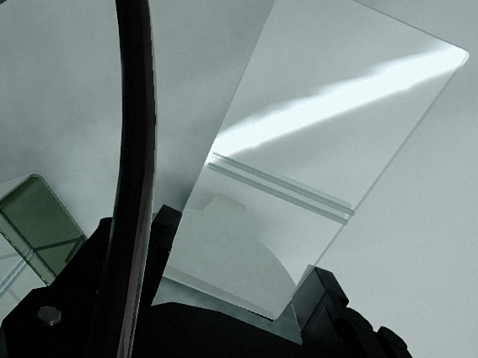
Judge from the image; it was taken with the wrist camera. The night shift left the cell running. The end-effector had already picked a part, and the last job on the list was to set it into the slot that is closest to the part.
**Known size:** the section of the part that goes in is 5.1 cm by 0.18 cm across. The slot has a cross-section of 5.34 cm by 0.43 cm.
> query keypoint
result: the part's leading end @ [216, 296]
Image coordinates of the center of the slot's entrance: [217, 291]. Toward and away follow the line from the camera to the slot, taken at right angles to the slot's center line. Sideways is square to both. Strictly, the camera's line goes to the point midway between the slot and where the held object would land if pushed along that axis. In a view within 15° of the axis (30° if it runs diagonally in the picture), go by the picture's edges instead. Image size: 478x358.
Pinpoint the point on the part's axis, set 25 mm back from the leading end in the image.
[242, 251]
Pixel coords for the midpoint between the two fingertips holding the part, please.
[238, 256]
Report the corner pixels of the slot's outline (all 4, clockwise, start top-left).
[160, 261], [273, 312], [273, 322], [157, 269]
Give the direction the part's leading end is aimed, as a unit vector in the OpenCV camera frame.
[-0.36, 0.82, 0.44]
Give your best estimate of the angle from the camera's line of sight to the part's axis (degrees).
45
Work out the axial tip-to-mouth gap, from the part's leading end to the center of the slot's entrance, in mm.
3.8
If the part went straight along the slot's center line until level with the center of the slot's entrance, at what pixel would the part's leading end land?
[212, 301]
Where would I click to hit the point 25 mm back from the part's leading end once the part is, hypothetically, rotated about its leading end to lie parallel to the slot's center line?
[246, 258]
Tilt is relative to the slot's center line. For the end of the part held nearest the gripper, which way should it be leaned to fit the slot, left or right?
right
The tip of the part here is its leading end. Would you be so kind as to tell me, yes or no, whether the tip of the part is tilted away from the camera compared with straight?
No
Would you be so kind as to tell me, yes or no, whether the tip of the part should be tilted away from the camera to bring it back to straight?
Yes
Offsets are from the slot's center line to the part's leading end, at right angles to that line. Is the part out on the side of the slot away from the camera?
No
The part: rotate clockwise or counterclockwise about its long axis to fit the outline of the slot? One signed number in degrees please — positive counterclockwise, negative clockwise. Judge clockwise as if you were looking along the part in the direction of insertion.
1
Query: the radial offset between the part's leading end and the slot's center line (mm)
5.3
